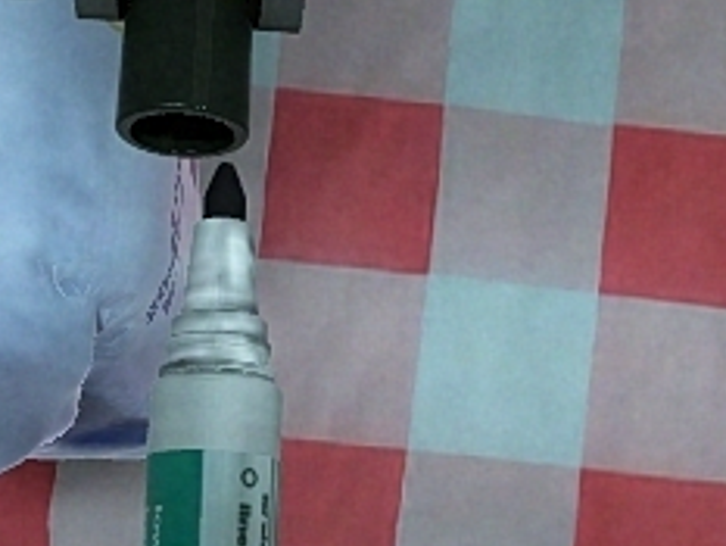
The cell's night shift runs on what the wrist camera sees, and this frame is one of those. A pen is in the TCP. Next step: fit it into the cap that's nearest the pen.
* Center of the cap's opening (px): (182, 134)
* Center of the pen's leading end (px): (226, 164)
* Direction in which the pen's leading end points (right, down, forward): [0.04, -1.00, 0.04]
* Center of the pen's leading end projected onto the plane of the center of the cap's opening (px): (228, 130)

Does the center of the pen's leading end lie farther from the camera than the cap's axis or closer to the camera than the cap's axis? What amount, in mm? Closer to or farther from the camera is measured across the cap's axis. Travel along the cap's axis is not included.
2 mm closer

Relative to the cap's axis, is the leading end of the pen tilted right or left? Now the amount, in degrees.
1° left

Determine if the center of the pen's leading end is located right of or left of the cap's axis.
Right

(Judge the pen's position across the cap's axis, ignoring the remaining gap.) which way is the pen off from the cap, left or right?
right

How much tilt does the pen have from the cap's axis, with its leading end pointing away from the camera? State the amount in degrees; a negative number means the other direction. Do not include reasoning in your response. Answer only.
+1
